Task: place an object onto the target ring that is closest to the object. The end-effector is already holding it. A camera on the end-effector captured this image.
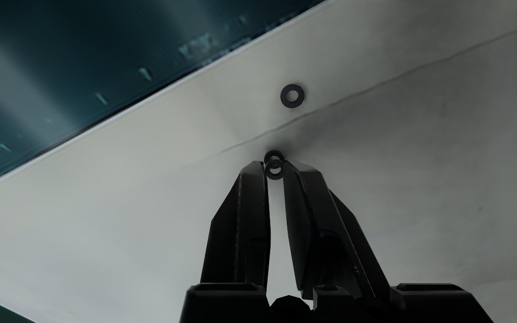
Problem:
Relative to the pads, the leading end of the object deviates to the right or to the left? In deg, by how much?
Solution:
Hard to tell from this view: somewhere between 28° left and 22° right. A closer look or another angle would help.
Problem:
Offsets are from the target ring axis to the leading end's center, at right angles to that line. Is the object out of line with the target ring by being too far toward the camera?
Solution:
No
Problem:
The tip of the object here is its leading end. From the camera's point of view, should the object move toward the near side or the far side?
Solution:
Toward the near side.
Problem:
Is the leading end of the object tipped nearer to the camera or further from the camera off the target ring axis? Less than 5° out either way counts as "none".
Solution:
further
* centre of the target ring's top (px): (274, 160)
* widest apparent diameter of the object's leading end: 21 px
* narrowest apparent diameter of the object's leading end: 19 px
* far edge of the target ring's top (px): (275, 169)
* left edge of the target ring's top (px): (263, 161)
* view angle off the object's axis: 24°
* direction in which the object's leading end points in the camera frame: [-0.01, -0.37, 0.93]
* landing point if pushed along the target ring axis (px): (274, 164)
